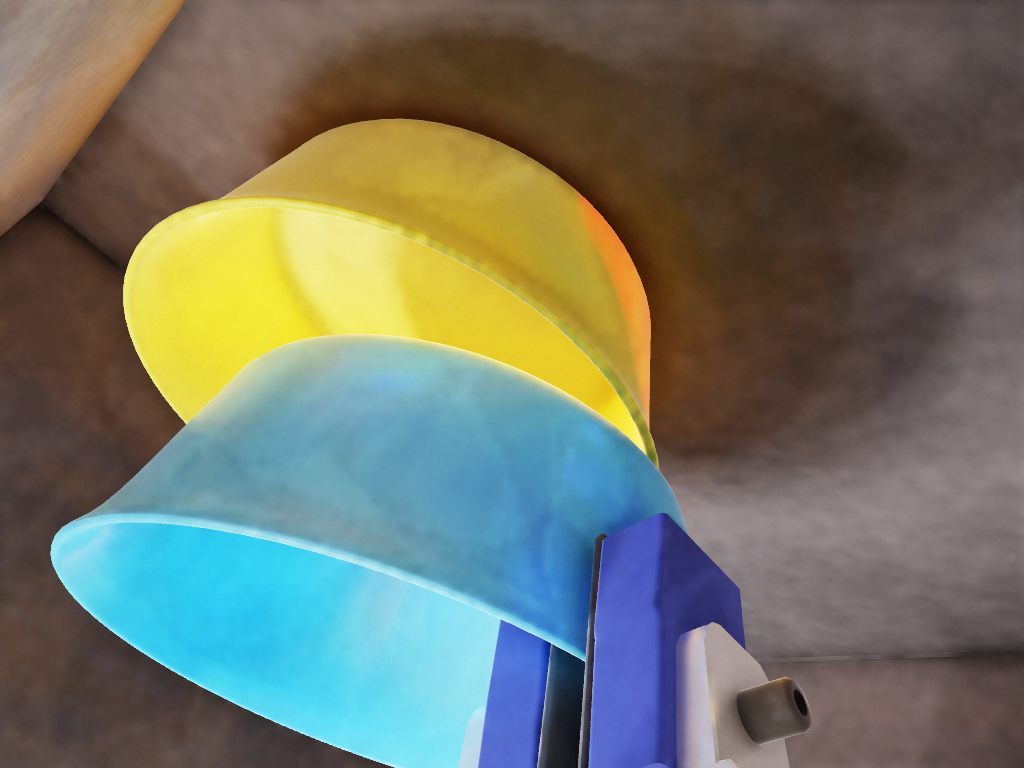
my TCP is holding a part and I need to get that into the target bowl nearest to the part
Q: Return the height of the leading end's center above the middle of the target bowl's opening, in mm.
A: 4.5
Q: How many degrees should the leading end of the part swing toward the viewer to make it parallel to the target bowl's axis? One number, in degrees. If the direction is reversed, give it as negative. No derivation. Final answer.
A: -1
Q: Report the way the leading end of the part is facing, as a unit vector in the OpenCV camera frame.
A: [0.27, -0.76, 0.59]
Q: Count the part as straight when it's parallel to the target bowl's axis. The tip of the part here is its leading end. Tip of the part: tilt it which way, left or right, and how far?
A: 2° to the right
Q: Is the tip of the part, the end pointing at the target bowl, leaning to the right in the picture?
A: No
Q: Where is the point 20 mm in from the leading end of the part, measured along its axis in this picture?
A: [422, 567]
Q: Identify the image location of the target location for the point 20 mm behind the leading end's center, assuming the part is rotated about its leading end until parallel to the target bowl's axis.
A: [419, 565]
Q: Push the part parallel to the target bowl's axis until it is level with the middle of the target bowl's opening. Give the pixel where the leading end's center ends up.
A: [462, 464]
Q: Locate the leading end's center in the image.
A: [454, 482]
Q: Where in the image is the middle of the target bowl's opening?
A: [382, 428]
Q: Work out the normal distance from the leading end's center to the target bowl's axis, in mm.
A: 18.6
